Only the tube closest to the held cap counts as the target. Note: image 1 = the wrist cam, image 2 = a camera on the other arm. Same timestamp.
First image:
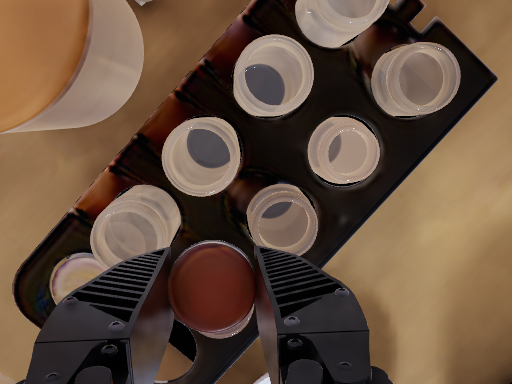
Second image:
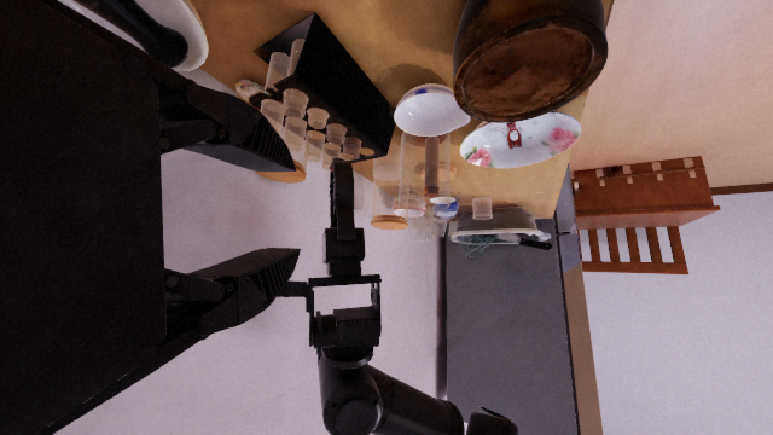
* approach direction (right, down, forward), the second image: [0.05, -0.97, 0.23]
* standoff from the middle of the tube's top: 13.6 mm
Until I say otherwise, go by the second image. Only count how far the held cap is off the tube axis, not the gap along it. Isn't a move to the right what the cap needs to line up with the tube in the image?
Yes
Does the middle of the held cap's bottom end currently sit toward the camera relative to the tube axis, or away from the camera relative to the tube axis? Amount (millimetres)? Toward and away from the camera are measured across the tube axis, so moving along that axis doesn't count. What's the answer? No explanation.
toward, 0.1 mm
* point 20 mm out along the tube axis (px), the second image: (349, 168)
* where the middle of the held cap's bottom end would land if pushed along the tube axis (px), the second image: (342, 155)
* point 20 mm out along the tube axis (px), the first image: (217, 327)
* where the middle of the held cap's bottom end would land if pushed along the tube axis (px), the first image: (214, 272)
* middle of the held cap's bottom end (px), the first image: (213, 283)
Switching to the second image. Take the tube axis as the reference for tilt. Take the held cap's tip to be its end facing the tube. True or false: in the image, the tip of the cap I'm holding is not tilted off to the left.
True
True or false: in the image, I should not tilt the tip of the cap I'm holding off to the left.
False
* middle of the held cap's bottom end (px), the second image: (341, 163)
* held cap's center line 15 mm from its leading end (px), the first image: (211, 288)
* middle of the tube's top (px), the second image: (350, 156)
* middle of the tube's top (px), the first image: (219, 307)
